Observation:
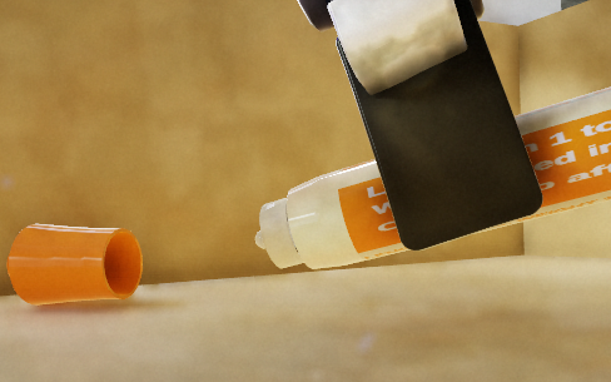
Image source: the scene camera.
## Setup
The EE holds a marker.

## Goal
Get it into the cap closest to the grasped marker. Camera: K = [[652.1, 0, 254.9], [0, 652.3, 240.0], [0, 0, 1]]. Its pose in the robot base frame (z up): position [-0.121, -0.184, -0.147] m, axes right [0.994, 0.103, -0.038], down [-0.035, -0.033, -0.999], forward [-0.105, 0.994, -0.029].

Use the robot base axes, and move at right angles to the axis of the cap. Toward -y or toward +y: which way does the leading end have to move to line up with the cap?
+y

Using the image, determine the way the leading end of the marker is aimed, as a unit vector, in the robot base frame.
[-0.94, 0.27, -0.22]

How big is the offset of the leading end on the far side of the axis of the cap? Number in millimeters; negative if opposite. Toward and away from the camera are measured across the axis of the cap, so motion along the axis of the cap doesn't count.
-3.7

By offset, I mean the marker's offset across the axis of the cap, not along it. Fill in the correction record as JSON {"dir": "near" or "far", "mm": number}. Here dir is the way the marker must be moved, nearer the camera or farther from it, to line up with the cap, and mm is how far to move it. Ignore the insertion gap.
{"dir": "far", "mm": 3.7}

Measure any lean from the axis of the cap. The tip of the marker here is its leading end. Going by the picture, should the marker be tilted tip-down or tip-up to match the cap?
tip-up

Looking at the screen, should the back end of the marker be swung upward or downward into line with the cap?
downward

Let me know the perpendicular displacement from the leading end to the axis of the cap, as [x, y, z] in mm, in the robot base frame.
[1.0, 3.3, -4.4]

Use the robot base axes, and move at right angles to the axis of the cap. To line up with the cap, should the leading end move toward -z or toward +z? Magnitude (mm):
-z, 4.4 mm
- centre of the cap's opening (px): (123, 263)
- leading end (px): (256, 241)
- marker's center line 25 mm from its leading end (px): (381, 206)
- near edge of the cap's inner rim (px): (104, 264)
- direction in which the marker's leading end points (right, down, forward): [-0.90, 0.25, 0.37]
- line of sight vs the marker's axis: 68°
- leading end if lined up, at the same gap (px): (263, 262)
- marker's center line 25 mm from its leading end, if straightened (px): (385, 238)
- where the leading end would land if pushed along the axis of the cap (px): (113, 244)
